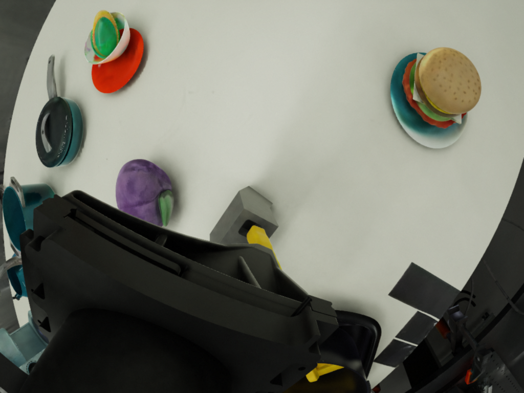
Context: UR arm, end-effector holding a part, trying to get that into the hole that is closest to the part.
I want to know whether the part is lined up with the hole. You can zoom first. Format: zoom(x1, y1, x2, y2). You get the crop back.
zoom(200, 160, 300, 260)
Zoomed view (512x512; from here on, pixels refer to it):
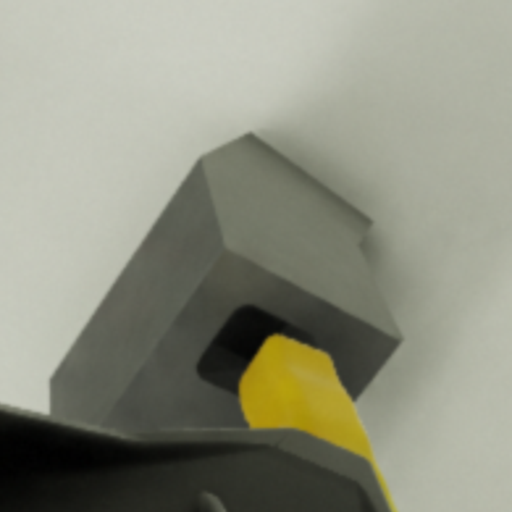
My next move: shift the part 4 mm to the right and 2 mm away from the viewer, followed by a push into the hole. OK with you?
No. That move goes the wrong way. Roll the part 5° clockwise, as seen from its rear end. Shift the part 4 mm to the left and 2 mm away from the viewer. Then guide it straight in.
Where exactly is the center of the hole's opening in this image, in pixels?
[256, 357]
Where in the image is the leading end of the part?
[282, 364]
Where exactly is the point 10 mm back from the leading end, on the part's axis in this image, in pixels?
[295, 400]
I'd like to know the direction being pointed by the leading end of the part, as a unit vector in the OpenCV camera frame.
[-0.21, -0.41, 0.89]
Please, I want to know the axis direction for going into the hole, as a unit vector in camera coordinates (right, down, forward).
[-0.19, -0.41, 0.89]
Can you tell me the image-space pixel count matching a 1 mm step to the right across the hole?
6.2
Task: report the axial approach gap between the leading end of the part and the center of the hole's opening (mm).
7
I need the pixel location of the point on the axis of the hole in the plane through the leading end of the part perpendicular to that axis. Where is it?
[263, 381]
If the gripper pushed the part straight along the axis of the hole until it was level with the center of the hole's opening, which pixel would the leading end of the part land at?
[275, 341]
